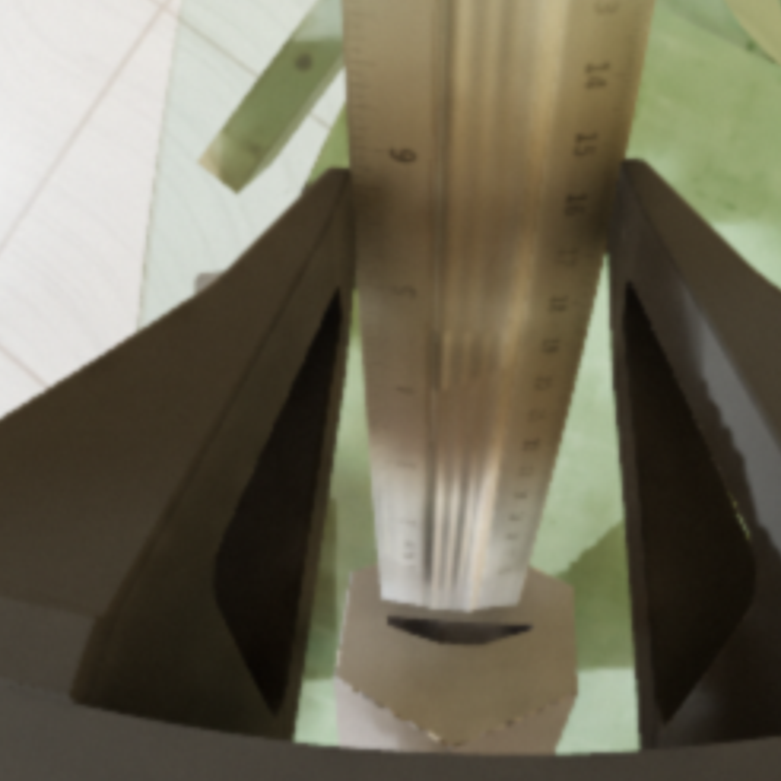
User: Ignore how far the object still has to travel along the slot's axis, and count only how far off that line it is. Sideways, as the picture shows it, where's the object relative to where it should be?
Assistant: Too far left
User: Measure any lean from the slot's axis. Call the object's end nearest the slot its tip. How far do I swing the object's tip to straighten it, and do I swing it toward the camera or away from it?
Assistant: 12°, toward the camera
